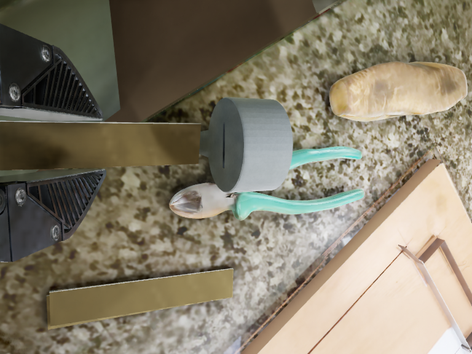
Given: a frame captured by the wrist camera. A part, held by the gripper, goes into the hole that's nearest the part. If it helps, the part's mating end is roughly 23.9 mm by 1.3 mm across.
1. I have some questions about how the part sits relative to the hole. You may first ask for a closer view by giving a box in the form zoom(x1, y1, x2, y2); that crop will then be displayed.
zoom(0, 10, 250, 260)
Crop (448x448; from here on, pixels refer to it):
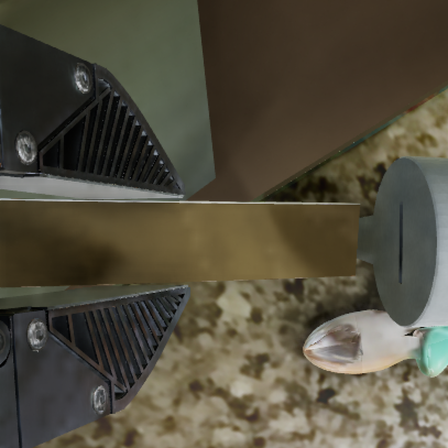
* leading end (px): [357, 239]
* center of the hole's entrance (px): [400, 242]
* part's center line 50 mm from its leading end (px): [193, 241]
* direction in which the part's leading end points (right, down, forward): [0.91, -0.04, 0.42]
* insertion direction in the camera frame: [0.91, -0.04, 0.41]
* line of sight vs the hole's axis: 67°
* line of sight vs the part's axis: 70°
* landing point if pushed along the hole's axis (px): [385, 239]
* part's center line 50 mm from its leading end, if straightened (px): [193, 240]
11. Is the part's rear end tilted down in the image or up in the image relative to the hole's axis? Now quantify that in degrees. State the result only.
0°
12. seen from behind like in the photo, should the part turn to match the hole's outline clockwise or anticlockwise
anticlockwise
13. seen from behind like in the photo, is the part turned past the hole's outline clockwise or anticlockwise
clockwise
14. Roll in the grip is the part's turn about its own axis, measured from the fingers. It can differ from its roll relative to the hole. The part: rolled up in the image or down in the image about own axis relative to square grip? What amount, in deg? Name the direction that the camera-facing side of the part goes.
down, 14°
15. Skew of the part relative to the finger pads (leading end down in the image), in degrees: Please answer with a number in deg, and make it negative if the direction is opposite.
0
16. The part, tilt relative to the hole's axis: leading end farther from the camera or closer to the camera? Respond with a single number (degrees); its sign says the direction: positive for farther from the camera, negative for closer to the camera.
0
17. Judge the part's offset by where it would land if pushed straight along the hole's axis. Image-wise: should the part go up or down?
Down
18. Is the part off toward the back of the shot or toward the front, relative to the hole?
Toward the back
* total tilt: 1°
